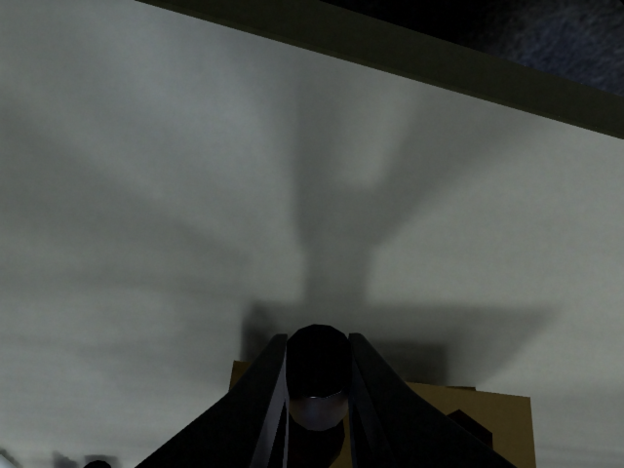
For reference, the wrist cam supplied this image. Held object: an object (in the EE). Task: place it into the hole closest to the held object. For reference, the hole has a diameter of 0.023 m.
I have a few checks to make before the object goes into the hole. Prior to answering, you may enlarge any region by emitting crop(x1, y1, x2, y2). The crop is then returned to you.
crop(170, 218, 420, 468)
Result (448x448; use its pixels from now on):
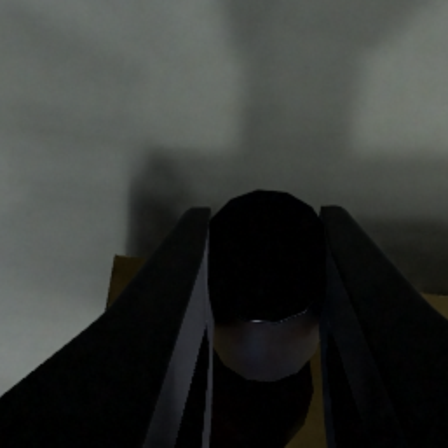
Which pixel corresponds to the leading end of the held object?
(264, 321)
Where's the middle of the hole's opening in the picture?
(242, 382)
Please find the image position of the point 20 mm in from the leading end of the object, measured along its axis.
(265, 295)
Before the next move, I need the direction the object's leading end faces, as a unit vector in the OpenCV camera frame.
[0.01, 0.47, 0.88]
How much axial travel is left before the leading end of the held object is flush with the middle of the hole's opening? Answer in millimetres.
Unclear when looking along the axis: probably 0 to 10 mm. A look from the side would settle it.
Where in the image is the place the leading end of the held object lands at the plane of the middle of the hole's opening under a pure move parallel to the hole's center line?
(263, 323)
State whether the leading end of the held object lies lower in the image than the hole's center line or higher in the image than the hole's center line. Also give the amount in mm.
9 mm higher
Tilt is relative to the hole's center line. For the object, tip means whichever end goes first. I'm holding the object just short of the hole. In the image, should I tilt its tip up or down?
Up
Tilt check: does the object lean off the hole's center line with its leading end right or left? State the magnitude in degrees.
6 degrees right
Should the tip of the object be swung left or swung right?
It should be swung left.
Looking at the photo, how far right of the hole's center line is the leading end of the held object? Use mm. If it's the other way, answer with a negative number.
3
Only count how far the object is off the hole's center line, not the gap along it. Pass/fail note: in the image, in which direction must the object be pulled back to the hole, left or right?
Left
